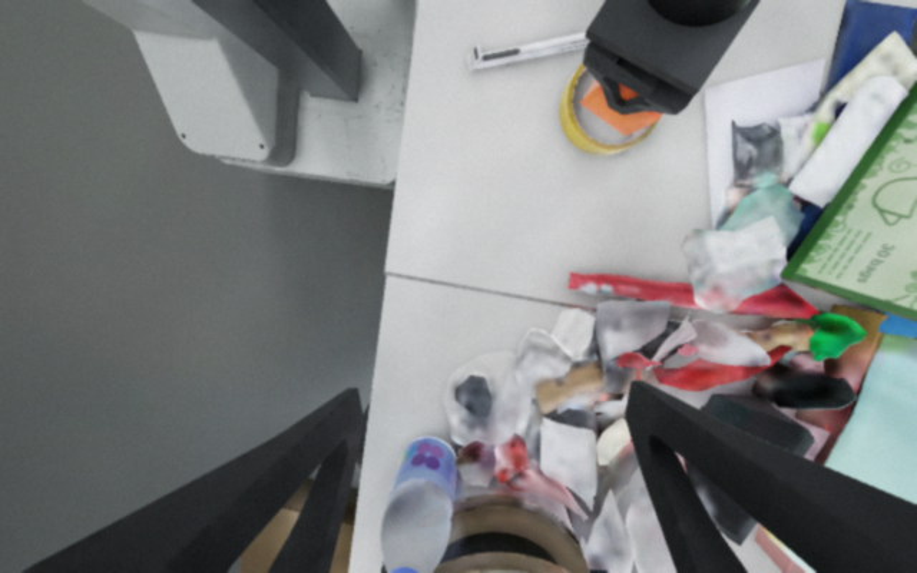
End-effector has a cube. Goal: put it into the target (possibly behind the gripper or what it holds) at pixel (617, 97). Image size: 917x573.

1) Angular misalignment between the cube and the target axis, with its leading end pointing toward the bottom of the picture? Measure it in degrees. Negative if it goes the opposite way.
2
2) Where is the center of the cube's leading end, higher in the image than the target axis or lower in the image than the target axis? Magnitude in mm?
Lower, 1 mm
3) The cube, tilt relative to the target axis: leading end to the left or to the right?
Left
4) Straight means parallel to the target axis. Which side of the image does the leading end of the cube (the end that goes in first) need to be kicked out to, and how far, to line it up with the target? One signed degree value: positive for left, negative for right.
-6°
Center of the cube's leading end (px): (618, 96)
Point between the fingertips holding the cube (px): (633, 80)
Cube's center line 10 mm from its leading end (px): (624, 92)
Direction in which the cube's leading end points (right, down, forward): [-0.06, -0.14, 0.99]
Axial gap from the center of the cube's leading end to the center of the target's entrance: 6 mm
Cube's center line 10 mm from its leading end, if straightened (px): (623, 92)
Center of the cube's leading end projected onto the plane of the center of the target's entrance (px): (615, 98)
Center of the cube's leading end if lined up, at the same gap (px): (620, 95)
